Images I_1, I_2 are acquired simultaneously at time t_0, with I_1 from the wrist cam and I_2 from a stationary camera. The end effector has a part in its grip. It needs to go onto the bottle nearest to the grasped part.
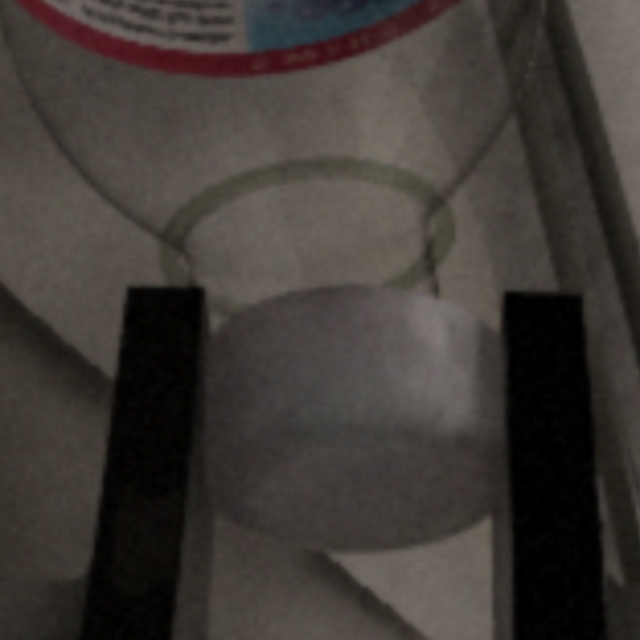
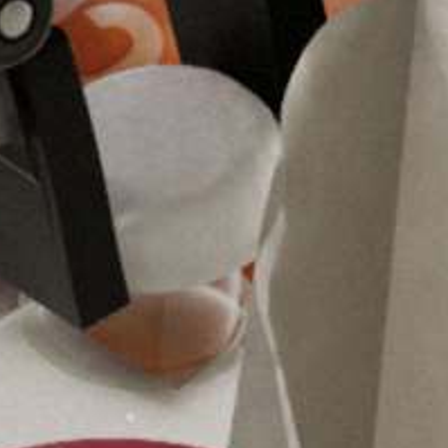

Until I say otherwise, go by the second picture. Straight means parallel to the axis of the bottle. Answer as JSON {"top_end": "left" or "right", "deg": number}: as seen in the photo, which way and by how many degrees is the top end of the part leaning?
{"top_end": "left", "deg": 9.6}
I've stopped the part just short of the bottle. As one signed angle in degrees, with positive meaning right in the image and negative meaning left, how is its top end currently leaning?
-9.6°
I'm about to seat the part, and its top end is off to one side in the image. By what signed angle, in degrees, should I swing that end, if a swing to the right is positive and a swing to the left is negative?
9.6°
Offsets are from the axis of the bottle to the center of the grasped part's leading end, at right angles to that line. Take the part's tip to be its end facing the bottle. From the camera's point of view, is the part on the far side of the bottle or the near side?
The far side
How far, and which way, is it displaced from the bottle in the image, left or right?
2.4 mm right
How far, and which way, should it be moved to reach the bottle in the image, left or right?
2.4 mm left
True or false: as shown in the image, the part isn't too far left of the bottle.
True
